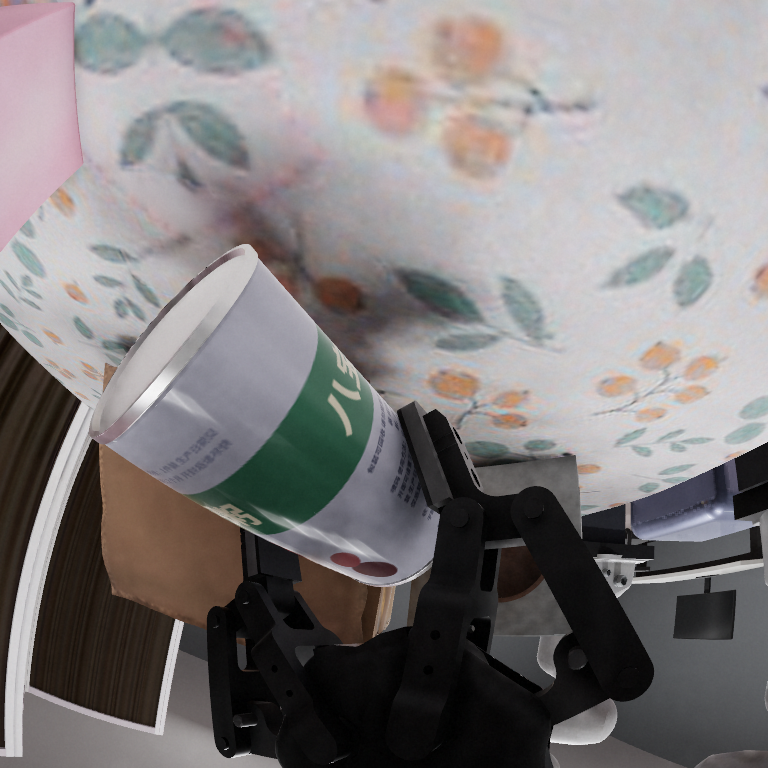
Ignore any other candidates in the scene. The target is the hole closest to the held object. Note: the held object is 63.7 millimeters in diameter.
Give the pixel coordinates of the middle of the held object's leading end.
[390, 515]

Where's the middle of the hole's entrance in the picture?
[500, 549]

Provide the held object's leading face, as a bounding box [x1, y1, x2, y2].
[332, 452, 459, 586]

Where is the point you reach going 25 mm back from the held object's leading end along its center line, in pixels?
[358, 493]

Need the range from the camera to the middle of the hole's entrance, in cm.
27.0 cm

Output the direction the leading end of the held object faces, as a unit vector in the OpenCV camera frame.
[0.51, 0.60, 0.62]

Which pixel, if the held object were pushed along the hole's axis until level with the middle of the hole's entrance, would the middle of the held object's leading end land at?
[471, 552]

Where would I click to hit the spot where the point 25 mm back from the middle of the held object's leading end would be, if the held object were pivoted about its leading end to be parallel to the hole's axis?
[359, 500]

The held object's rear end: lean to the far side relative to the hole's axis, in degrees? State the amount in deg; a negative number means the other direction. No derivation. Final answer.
+6

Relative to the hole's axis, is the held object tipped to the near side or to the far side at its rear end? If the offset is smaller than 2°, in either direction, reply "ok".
far side

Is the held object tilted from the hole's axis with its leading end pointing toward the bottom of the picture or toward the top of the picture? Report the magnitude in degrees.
5° down

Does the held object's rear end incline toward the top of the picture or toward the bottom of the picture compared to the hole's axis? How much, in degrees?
5° up

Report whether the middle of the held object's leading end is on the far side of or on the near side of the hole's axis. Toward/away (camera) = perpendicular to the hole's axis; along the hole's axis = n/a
far side
